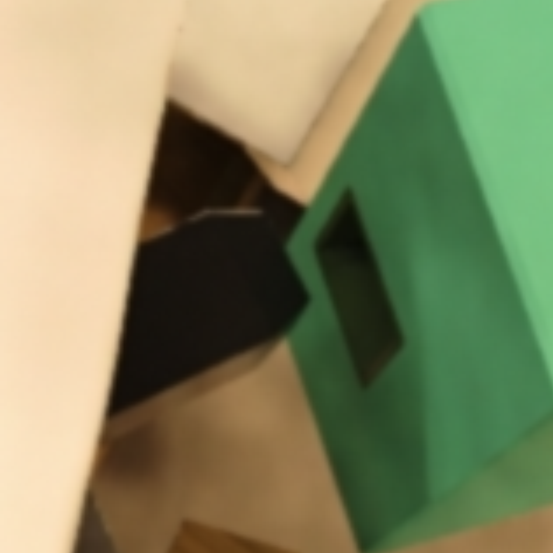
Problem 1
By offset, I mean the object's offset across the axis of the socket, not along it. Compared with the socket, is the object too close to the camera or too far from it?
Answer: Too close
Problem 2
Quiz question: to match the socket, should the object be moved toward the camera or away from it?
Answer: Away from it
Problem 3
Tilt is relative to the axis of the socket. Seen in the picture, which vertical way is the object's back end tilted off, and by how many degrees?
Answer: Down, 11°
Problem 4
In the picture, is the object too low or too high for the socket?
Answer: It's too high in the picture.
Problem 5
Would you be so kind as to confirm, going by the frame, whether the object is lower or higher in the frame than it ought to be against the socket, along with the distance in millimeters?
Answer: Higher, 3.0 mm
